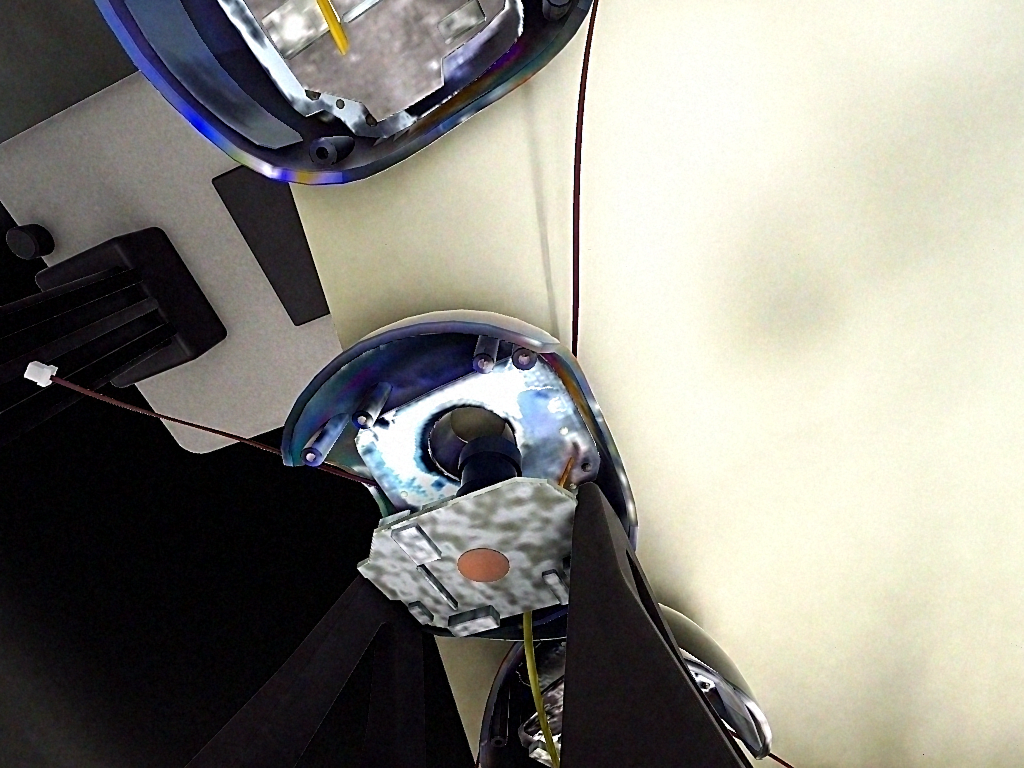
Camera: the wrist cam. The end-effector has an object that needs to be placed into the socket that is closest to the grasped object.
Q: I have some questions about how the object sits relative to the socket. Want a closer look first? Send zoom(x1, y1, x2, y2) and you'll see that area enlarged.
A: zoom(400, 360, 650, 610)
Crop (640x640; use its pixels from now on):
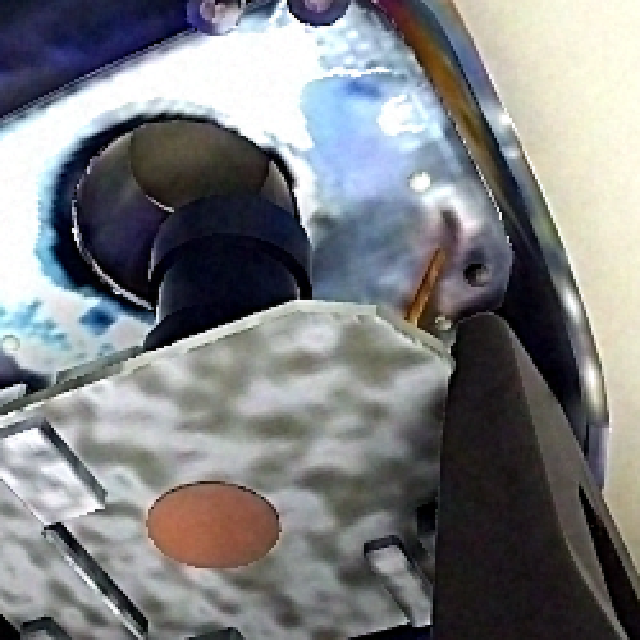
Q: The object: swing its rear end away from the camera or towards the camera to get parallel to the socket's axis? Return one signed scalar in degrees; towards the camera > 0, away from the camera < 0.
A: +9
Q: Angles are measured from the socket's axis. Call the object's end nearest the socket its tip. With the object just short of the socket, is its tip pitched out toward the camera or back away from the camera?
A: Out toward the camera
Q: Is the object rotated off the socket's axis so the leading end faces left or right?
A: left
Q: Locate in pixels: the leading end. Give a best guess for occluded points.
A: (233, 251)
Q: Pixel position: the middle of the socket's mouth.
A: (185, 222)
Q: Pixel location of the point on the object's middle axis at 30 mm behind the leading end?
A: (216, 492)
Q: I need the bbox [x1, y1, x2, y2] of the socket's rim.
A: [72, 122, 298, 315]
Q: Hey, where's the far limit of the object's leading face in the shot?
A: (221, 307)
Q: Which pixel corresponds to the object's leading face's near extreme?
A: (245, 190)
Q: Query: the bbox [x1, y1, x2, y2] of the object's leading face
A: [154, 190, 311, 308]
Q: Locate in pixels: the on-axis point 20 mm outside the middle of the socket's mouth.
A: (162, 336)
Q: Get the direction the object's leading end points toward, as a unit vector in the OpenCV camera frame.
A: [0.02, -0.57, 0.82]
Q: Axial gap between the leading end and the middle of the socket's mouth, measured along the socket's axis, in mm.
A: 5.2 mm
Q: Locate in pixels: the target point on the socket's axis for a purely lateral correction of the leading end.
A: (180, 249)
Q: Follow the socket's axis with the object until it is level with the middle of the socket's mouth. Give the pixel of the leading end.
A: (237, 224)
